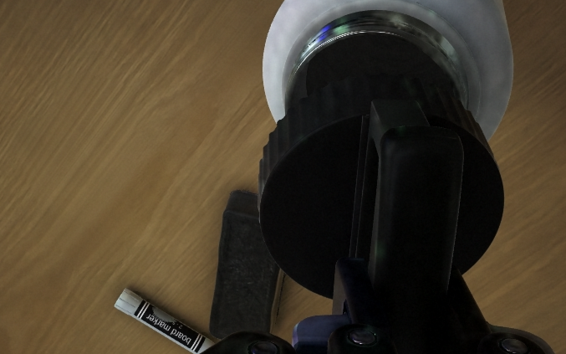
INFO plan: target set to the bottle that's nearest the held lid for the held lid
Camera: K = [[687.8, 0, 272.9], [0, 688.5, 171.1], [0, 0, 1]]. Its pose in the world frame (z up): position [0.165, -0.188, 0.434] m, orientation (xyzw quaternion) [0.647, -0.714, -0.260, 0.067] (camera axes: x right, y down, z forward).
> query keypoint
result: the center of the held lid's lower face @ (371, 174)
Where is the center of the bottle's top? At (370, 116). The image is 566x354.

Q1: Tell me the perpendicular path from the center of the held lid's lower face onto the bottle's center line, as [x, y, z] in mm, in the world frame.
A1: [11.1, 1.5, 0.0]

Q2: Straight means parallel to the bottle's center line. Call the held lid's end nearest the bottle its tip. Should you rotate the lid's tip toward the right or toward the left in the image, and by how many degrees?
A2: Toward the right, 14°

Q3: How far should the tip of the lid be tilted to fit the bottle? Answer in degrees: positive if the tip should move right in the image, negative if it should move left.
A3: +14°

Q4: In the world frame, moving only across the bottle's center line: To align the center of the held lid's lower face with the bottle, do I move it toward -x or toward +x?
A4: +x

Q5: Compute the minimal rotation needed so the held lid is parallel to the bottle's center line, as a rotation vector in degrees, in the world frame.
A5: [-13, 8, 0]

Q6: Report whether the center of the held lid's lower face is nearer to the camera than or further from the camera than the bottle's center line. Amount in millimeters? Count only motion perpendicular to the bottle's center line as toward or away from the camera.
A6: Further, 10.0 mm

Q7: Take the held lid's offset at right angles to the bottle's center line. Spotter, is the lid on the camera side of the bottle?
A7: No

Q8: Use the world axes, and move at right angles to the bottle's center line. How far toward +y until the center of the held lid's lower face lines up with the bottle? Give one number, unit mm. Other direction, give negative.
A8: 1.5

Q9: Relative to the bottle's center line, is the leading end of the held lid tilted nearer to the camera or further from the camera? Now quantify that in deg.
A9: Nearer, 3 deg

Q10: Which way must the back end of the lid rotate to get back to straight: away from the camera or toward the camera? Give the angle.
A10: Toward the camera, 3°

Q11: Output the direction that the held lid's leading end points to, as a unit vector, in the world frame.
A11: [0.13, 0.22, -0.97]

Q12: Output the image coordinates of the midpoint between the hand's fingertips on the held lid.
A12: (392, 297)

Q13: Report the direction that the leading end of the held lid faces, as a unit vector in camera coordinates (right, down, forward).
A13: [0.00, -0.55, 0.83]

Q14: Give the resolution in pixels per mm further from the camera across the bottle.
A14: 2.9

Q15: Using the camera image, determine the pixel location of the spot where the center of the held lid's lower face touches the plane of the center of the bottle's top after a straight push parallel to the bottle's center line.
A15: (378, 147)
